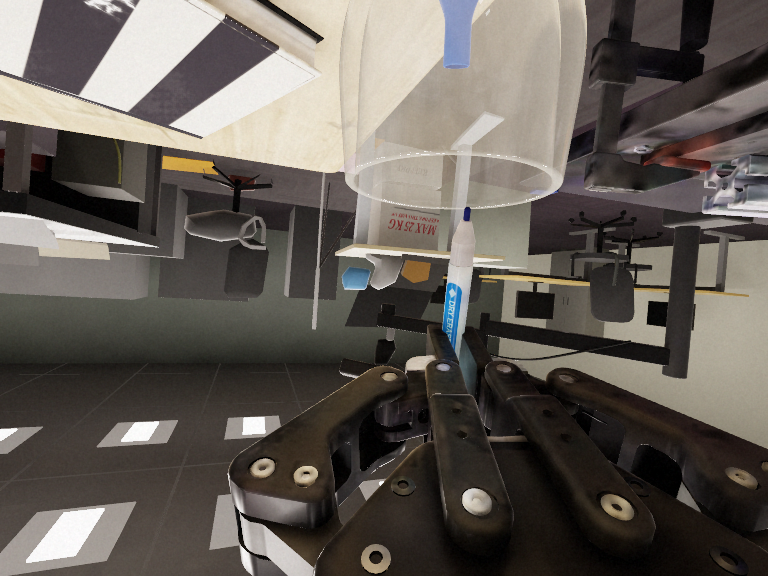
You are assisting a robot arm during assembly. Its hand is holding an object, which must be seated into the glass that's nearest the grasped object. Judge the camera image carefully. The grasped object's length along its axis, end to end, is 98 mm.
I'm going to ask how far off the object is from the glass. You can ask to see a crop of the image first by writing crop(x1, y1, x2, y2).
crop(210, 0, 680, 470)
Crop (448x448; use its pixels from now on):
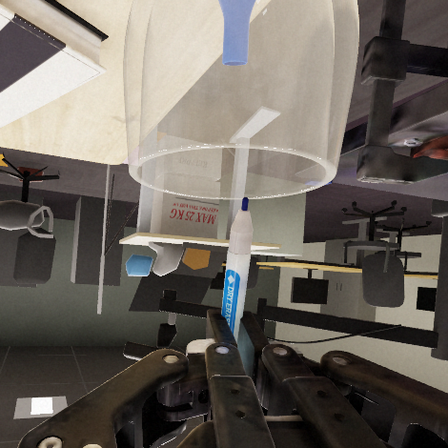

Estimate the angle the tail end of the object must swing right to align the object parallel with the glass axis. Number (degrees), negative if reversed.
3

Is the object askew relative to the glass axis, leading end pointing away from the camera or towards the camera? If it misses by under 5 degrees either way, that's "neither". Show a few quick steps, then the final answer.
If it were straight, the object would be seen about 78° from end-on
It's seen about 104° from end-on
Its tail end leans 104 - 78 = 26° away from the camera, so its leading end points towards the camera
=> Towards
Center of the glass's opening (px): (227, 179)
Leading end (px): (245, 197)
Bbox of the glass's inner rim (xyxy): [137, 149, 325, 198]
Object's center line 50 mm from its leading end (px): (232, 307)
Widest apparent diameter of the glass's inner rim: 188 px
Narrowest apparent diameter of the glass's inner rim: 50 px
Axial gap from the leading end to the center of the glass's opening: 7.4 mm
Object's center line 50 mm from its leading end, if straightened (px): (238, 326)
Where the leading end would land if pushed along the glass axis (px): (246, 177)
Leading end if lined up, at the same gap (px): (226, 198)
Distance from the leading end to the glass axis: 8.1 mm
